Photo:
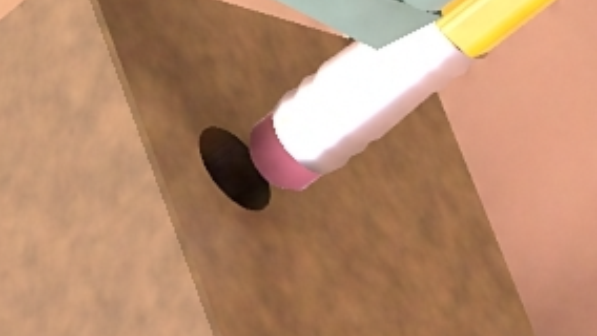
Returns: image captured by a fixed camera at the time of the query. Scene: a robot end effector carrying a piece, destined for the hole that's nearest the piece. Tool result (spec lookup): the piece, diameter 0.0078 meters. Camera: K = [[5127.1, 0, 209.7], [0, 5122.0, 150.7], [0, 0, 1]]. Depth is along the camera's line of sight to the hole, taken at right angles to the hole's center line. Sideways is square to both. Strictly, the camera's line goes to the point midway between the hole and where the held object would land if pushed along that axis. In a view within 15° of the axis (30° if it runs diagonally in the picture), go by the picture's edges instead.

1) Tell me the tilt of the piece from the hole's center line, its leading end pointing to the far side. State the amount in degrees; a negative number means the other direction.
0
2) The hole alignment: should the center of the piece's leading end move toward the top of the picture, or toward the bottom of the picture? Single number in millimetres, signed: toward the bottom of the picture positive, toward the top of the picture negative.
-1.5
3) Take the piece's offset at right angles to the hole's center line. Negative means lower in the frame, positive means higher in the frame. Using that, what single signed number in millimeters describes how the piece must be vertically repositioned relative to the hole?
+1.5 mm
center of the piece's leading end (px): [270, 163]
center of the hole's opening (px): [234, 168]
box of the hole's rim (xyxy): [198, 126, 270, 210]
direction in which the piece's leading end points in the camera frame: [-0.69, 0.54, 0.48]
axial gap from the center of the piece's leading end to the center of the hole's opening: 2.5 mm
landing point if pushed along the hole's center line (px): [249, 180]
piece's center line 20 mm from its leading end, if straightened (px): [439, 34]
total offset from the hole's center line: 1.7 mm
